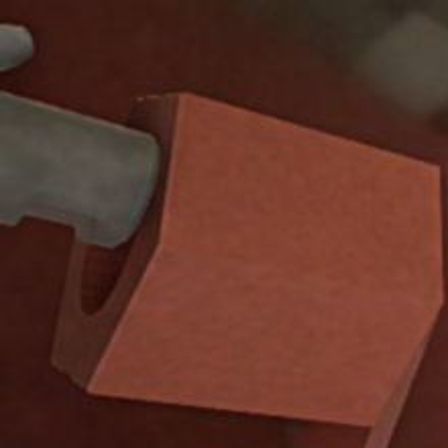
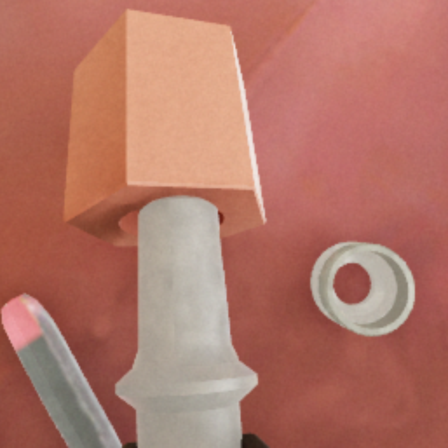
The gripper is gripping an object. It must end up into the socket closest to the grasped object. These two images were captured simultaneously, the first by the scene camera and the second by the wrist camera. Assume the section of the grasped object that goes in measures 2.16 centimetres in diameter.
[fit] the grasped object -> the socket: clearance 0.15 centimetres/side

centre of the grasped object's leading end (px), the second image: (178, 210)
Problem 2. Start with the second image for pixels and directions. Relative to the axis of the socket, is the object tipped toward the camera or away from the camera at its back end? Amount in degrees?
toward, 2°
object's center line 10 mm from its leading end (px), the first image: (61, 173)
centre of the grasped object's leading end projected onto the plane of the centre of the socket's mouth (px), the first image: (142, 193)
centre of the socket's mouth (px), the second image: (172, 223)
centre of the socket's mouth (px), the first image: (113, 231)
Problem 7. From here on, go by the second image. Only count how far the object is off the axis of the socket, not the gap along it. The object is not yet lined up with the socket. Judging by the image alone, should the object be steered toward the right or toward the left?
Toward the left
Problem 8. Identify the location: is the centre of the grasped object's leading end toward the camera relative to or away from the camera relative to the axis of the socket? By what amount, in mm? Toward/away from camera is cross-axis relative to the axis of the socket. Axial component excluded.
toward, 10.6 mm
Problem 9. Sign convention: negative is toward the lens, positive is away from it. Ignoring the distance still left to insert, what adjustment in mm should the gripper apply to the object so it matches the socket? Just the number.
10.6
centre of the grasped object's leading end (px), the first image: (137, 192)
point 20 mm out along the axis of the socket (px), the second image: (176, 312)
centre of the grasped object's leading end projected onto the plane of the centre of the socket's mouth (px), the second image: (177, 207)
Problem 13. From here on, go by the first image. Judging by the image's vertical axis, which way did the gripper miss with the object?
Up
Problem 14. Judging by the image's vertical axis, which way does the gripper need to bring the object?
Down
